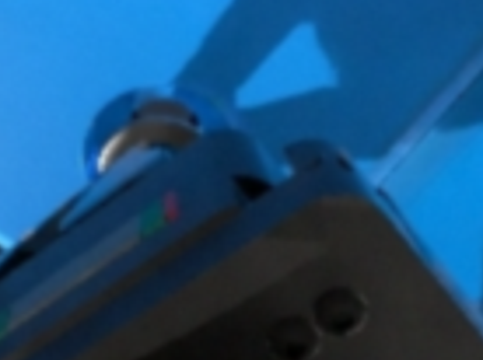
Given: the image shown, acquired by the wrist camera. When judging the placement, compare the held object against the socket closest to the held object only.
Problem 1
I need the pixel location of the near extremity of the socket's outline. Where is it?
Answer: (170, 86)
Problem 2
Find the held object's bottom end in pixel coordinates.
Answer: (159, 167)
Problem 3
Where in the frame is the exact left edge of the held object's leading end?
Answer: (100, 159)
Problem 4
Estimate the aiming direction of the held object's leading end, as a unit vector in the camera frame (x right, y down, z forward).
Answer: [0.09, -0.50, 0.86]
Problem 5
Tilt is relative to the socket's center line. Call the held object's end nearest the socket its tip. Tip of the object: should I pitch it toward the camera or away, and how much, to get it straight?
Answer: Away, 7°
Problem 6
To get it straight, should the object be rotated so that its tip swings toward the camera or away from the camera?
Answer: Away from the camera
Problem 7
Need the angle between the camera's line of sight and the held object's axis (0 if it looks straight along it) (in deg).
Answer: 34°
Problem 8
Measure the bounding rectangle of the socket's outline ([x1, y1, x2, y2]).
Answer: [84, 86, 237, 224]
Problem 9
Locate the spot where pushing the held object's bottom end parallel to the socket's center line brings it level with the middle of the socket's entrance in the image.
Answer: (161, 156)
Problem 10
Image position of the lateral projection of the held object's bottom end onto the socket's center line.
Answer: (159, 168)
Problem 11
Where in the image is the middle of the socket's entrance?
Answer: (160, 158)
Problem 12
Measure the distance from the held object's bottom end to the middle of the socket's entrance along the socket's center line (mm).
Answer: 6 mm
